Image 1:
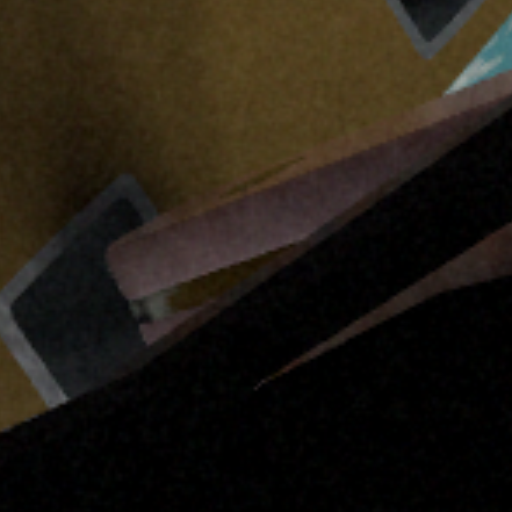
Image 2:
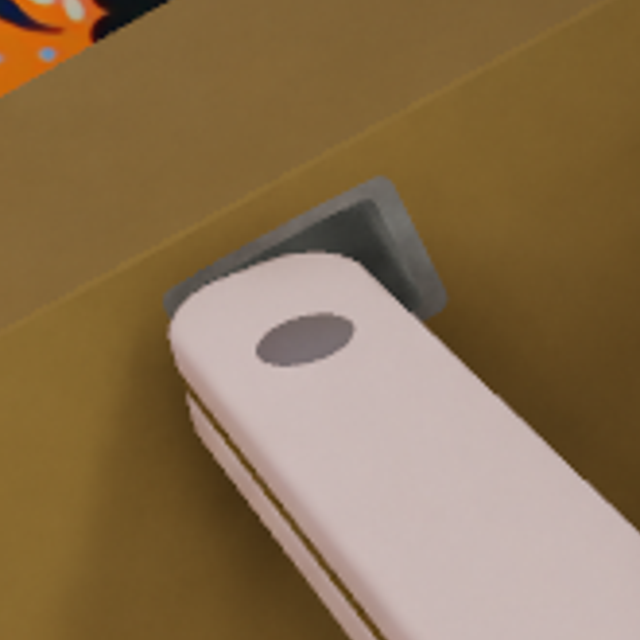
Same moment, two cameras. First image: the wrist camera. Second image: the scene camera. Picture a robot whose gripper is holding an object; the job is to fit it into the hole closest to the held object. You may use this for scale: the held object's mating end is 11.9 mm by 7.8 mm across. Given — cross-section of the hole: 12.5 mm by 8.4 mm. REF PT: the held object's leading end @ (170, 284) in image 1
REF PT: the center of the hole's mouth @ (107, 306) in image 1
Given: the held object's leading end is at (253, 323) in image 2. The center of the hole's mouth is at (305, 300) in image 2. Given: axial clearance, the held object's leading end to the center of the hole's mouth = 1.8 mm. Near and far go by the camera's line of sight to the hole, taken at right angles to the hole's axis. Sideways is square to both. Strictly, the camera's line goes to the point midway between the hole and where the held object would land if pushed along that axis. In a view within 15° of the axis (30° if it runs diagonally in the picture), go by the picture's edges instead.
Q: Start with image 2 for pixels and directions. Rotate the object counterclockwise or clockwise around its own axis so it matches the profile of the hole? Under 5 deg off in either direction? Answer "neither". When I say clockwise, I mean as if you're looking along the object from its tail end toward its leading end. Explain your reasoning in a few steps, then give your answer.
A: Across its leading end, its midline runs from (185, 350) to (321, 296)
Matched to the hole, that would run from (190, 362) to (316, 283)
So it's rolled about 12° clockwise
So: Counterclockwise
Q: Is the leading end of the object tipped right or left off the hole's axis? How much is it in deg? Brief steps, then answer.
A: Leading end at (253, 323)
30 mm back along its center line: (455, 552)
If it were straight, that would be at (378, 575)
The difference has a component of 79.0 px right
At about 20.69 px/mm, that's 79.0 / 20.69 = 3.8 mm
Its tail end leans asin(3.8 / 30) = 7° that way, so its leading end points left
So: Left, 7 deg
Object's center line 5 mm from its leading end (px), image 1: (223, 265)
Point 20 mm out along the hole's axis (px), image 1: (365, 210)
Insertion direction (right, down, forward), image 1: [-0.75, 0.34, 0.57]
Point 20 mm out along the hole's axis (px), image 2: (389, 452)
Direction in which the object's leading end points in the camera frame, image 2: [-0.22, -0.45, 0.87]
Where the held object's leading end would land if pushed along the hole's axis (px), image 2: (247, 310)
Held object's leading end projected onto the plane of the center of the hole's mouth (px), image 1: (148, 292)
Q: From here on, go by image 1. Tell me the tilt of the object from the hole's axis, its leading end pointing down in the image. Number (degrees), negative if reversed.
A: -1
